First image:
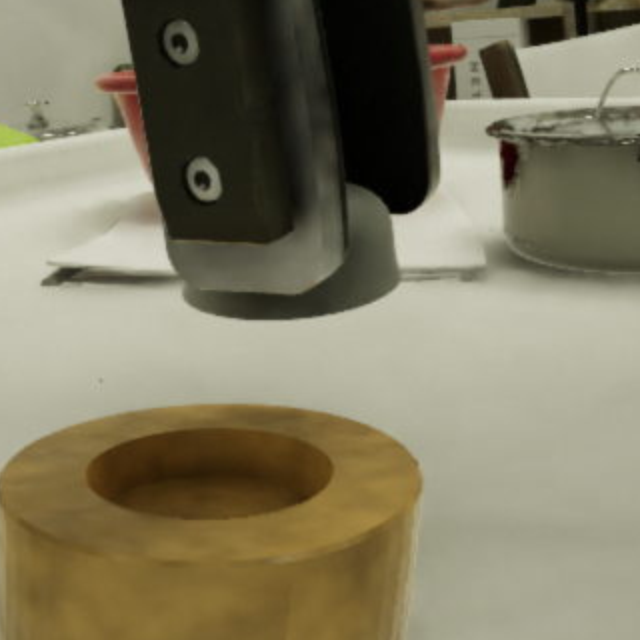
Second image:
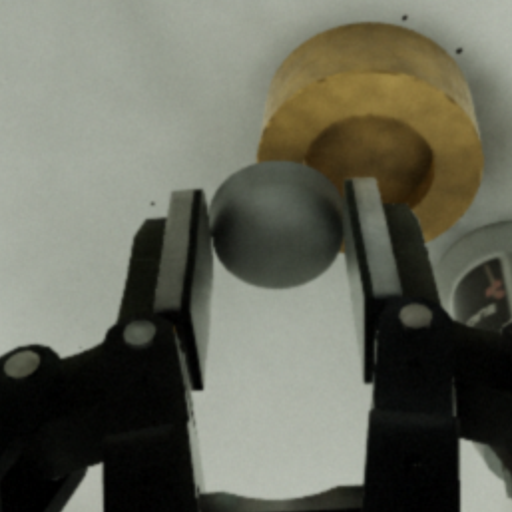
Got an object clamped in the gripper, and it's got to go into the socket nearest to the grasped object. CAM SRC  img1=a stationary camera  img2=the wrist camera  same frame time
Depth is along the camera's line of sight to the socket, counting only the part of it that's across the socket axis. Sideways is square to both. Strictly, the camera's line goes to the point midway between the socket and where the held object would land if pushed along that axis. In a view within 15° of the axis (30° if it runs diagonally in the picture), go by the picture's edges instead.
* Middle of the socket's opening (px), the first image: (209, 469)
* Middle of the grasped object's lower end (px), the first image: (291, 281)
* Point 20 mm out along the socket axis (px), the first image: (209, 305)
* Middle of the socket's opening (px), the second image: (368, 170)
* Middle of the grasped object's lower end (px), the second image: (276, 217)
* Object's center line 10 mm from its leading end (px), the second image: (278, 246)
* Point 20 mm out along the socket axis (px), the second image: (369, 223)
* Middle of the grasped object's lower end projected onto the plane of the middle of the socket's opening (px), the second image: (282, 168)
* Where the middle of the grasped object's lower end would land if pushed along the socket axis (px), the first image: (290, 422)
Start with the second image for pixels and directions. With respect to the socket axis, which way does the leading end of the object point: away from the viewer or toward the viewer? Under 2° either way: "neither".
neither
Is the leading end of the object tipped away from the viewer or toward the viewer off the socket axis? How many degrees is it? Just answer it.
Away, 1°
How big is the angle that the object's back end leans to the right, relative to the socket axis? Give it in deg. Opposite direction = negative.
6
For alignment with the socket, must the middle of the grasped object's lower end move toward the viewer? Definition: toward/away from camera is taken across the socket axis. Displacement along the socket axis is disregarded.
Yes
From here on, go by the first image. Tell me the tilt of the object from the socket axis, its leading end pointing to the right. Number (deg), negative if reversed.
3
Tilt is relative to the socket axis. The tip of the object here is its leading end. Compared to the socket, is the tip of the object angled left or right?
Right.
